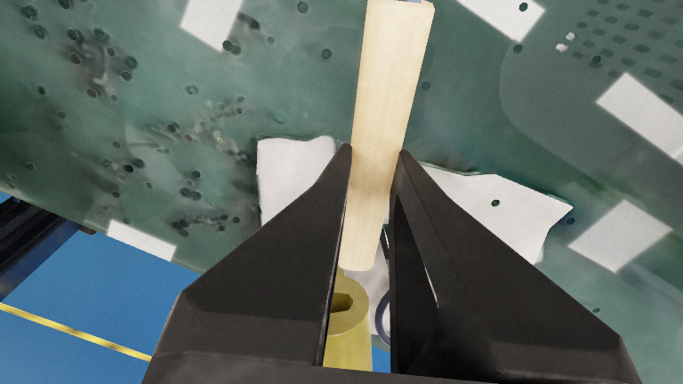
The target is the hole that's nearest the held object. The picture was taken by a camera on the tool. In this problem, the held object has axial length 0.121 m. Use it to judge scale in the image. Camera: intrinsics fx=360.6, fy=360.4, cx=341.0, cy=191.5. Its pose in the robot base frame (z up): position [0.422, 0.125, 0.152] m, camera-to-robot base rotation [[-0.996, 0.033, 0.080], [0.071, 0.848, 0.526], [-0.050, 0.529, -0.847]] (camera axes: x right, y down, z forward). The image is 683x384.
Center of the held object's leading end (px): [354, 265]
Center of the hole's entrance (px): [330, 302]
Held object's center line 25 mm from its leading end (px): [361, 227]
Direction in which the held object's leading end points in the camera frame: [-0.08, 0.72, 0.69]
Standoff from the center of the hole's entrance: 24.1 mm
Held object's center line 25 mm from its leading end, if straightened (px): [351, 217]
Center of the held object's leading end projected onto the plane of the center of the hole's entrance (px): [357, 304]
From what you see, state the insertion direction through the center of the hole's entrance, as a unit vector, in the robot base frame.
[0.00, 1.00, 0.00]
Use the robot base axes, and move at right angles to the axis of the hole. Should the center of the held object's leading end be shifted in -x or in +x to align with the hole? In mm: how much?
12.2 mm +x
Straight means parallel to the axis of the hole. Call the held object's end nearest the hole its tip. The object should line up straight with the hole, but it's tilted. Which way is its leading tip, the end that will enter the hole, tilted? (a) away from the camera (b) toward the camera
a
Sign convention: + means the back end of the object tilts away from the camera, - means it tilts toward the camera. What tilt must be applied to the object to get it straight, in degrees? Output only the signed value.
+13
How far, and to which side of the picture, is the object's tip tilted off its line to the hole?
8° to the left
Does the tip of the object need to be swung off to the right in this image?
Yes.
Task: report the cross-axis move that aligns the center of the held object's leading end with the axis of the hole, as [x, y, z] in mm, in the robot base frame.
[12.2, 0.0, -1.6]
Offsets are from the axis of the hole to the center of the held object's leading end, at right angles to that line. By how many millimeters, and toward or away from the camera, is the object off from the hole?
3.1 mm toward the camera.
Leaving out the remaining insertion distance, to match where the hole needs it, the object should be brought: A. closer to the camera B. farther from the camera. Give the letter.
B
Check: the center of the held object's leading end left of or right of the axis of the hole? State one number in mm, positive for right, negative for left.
11.9
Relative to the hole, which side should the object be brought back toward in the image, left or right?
Left
